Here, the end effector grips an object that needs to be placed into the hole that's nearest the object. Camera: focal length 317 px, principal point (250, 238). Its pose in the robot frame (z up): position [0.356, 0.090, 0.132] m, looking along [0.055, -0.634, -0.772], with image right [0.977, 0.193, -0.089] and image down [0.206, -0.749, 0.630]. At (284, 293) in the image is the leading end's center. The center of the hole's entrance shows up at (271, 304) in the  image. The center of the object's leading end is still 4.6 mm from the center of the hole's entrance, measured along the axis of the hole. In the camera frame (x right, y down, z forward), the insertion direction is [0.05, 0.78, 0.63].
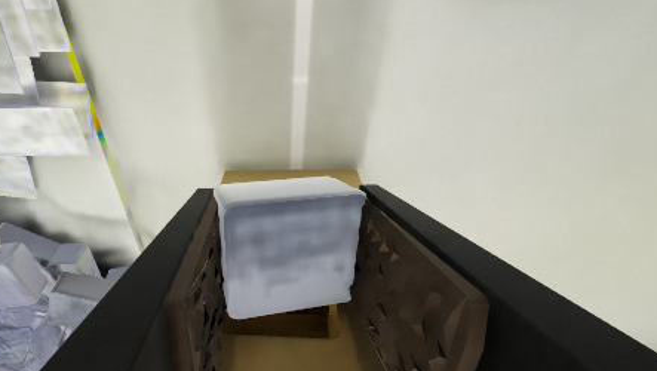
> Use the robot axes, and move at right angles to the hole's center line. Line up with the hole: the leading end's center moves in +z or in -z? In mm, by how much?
0.0 mm

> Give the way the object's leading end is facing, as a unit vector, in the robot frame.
[0.23, -0.93, 0.27]

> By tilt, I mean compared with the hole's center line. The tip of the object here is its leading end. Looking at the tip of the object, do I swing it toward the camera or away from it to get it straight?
Away

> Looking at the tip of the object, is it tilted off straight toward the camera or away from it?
Toward

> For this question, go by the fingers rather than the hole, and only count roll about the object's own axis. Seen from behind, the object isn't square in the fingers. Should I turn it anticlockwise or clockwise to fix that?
clockwise

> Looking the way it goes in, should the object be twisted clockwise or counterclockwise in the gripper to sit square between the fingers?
It should be twisted clockwise in the gripper.

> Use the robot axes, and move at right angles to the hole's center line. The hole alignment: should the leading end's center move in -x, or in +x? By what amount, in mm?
-x, 3.2 mm

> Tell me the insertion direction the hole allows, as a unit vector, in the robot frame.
[0.25, -0.97, 0.00]

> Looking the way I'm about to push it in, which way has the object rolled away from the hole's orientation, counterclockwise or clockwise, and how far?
Counterclockwise, 19°.

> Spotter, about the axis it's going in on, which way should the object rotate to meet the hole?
Clockwise

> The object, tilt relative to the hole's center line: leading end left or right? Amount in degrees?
0°

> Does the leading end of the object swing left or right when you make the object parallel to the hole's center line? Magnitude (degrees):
0°

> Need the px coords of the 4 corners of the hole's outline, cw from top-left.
(214, 275), (332, 279), (341, 339), (200, 333)

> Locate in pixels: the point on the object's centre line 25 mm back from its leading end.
(285, 198)

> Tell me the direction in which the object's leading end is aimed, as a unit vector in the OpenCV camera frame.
[0.03, 0.92, 0.40]

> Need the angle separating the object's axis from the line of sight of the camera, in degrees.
57°

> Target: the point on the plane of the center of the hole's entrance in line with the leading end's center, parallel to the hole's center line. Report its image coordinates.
(283, 304)
